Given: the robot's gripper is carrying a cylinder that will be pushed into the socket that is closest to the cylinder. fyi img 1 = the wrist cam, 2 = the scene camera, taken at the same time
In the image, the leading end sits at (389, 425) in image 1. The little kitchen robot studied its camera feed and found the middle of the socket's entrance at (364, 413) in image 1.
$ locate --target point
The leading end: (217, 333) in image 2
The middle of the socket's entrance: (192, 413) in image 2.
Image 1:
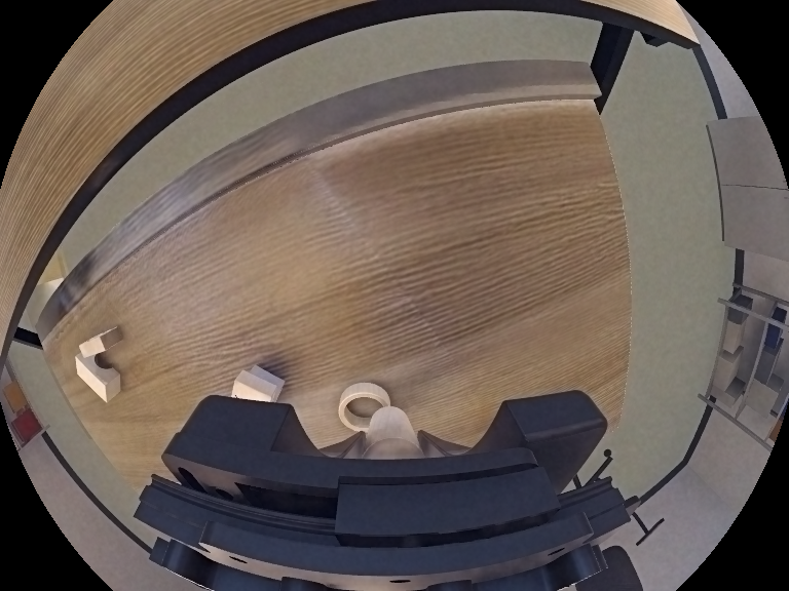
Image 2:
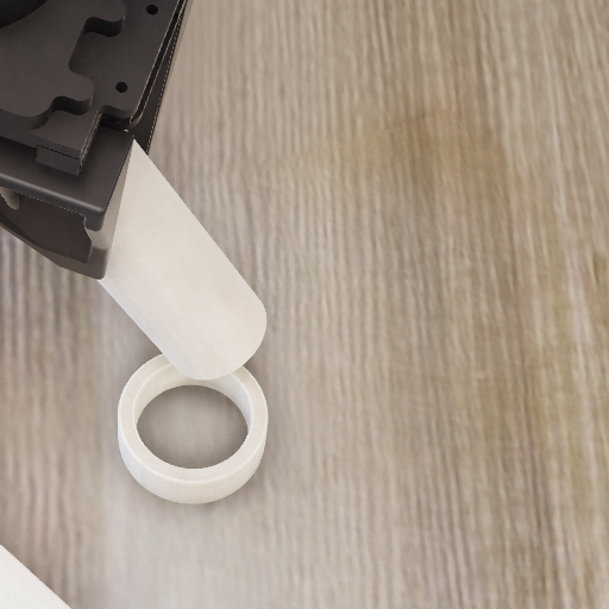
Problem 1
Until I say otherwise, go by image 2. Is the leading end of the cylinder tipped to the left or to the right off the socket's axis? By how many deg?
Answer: right, 28°
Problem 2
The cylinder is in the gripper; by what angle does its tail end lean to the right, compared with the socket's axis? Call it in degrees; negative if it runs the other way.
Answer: -28
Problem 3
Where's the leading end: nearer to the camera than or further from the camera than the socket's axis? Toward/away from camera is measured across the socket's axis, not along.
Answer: further
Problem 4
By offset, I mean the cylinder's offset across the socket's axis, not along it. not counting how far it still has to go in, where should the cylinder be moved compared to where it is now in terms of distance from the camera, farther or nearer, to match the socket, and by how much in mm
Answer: nearer, 18.5 mm
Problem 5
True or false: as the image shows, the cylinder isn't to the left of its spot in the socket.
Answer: True
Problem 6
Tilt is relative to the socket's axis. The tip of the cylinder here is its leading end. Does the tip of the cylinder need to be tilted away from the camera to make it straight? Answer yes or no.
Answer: yes
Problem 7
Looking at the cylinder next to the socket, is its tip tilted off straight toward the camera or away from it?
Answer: Its tip is tilted off toward the camera.
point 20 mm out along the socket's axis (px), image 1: (364, 430)
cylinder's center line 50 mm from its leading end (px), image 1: (391, 443)
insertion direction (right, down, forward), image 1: [-0.07, -0.26, 0.96]
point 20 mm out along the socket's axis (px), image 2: (194, 381)
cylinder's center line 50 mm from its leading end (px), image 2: (133, 232)
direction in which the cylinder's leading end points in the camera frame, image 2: [0.40, 0.53, 0.75]
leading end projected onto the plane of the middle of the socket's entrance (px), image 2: (216, 356)
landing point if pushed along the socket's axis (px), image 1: (388, 414)
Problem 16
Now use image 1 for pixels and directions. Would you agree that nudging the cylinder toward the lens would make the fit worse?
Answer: No
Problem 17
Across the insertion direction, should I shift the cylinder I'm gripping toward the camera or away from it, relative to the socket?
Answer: I should shift it toward the camera.
